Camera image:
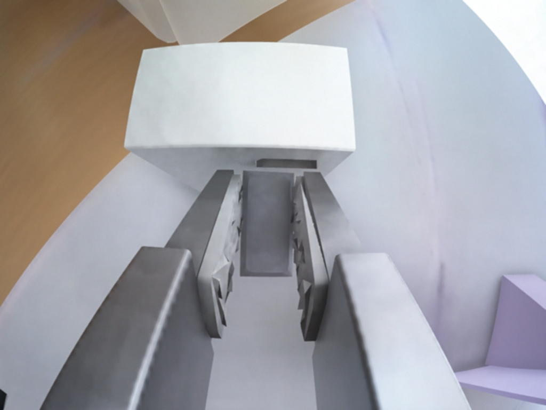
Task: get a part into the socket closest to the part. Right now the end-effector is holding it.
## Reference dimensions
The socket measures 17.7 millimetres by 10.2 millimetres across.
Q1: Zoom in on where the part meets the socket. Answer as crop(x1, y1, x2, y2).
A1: crop(160, 110, 360, 310)
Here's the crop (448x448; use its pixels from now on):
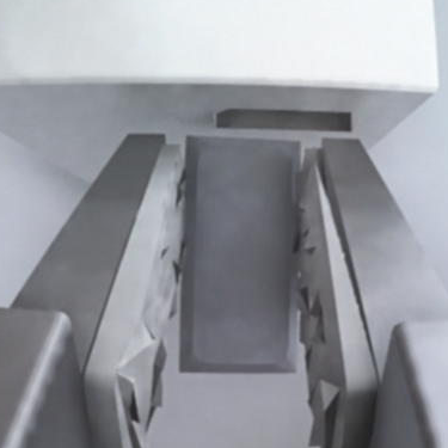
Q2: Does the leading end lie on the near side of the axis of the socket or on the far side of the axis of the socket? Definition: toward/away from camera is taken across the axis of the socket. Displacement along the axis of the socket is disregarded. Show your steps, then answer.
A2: Leading end at [242, 140], socket at [287, 120]
Gap along the axis ≈ 2.1 mm
Pushed straight in, it lands at [243, 124]
Its miss has a component of 4.1 px to the far side
Scale that way ≈ 1.87 px/mm
Offset = 4.1 / 1.87 = 2.2 mm
Answer: far side
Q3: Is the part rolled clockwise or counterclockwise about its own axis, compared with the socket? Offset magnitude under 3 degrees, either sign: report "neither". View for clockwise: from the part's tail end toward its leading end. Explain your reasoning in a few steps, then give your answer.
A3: Across its leading end, its midline runs from [185, 137] to [298, 143]
Matched to the socket, that would run from [186, 139] to [299, 142]
So it's rolled about 6° clockwise
Answer: clockwise
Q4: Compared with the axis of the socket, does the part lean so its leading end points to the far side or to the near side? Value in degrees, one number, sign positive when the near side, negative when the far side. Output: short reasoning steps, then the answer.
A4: Leading end at [242, 140]
20 mm back along its center line: [238, 303]
If it were straight, that would be at [239, 303]
The difference has a component of 0.2 px to the near side
At about 0.6 px/mm, that's 0.2 / 0.6 = 0.3 mm
Its tail end leans asin(0.3 / 20) = 1° that way, so its leading end points to the far side
Answer: -1
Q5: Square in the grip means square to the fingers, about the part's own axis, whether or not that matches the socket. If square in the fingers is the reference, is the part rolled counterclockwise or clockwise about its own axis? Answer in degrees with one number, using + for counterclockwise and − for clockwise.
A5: -7
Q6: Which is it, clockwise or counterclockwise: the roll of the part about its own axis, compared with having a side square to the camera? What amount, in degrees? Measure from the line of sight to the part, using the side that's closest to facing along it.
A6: clockwise, 7 degrees
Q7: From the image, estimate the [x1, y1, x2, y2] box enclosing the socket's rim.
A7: [214, 108, 363, 131]
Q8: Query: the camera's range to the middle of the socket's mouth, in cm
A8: 7.5 cm
